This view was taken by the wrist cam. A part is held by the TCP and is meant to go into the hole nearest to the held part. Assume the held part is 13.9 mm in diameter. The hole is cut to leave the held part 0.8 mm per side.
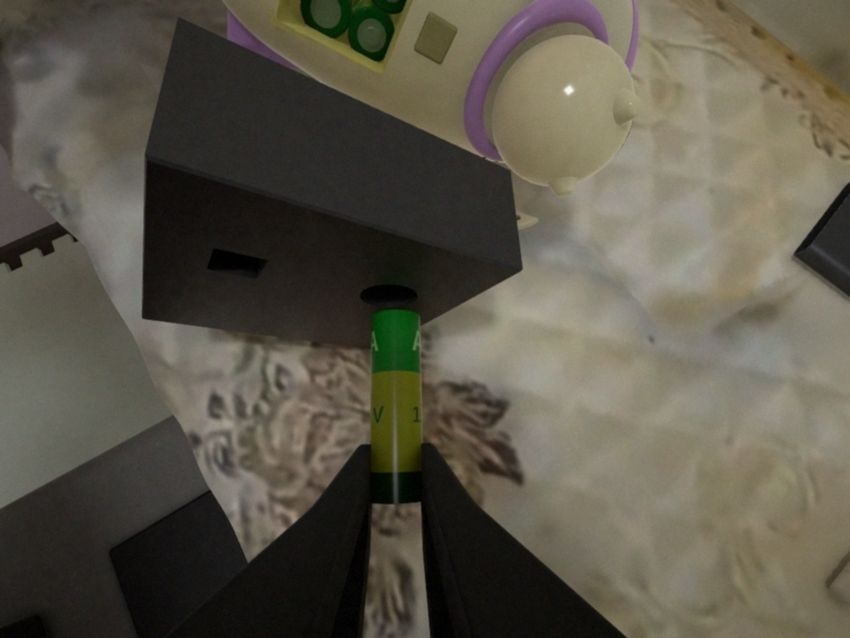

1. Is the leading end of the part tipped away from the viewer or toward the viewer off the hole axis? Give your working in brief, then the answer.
If it were straight, the part would be seen about 69° from end-on
It's seen about 71° from end-on
Its tail end leans 71 - 69 = 2° away from the viewer, so its leading end points toward the viewer
Answer: Toward
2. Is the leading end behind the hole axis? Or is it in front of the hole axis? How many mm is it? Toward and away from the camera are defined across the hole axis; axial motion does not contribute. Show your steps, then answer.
Leading end at (395, 312), hole at (388, 296)
Gap along the axis ≈ 1.7 mm
Pushed straight in, it lands at (395, 307)
Its miss has a component of 11.0 px away from the viewer
Scale that way ≈ 1.35 px/mm
Offset = 11.0 / 1.35 = 8.1 mm
Answer: Behind, 8.1 mm
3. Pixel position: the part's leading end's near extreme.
(396, 304)
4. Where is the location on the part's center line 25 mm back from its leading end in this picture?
(396, 400)
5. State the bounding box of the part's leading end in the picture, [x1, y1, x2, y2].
[371, 304, 419, 320]
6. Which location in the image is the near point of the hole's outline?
(388, 284)
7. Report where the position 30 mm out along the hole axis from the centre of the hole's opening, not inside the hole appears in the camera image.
(389, 407)
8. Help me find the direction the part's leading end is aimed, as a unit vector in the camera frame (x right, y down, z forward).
[-0.02, -0.95, 0.31]
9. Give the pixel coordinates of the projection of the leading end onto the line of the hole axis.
(388, 302)
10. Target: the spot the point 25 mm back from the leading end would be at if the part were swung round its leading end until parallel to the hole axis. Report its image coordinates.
(396, 399)
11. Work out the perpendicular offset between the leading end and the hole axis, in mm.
8.4 mm
